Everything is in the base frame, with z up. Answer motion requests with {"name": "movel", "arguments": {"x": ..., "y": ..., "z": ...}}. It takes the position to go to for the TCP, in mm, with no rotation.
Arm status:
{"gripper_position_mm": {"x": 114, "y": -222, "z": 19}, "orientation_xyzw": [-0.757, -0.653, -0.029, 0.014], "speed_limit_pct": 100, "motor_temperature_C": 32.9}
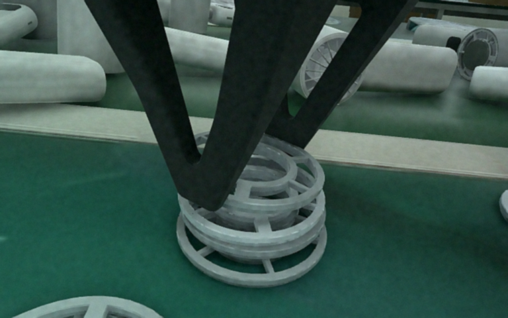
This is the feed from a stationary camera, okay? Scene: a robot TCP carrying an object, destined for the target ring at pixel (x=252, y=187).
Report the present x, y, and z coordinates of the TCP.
{"x": 114, "y": -222, "z": 19}
